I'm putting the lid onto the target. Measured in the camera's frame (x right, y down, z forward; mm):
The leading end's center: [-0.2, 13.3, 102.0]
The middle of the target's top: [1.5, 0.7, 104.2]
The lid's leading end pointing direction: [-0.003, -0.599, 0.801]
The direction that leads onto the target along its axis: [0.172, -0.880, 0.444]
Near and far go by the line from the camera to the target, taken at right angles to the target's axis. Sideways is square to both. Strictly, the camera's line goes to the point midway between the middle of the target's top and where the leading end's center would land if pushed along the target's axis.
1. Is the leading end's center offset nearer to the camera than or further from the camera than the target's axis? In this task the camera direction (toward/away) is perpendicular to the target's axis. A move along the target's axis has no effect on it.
Further

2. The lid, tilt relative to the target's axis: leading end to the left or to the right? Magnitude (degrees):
Left, 7.3°

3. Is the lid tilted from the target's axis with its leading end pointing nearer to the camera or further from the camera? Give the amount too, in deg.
Further, 27.3°

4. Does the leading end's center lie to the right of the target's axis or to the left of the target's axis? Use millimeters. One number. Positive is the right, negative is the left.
+1
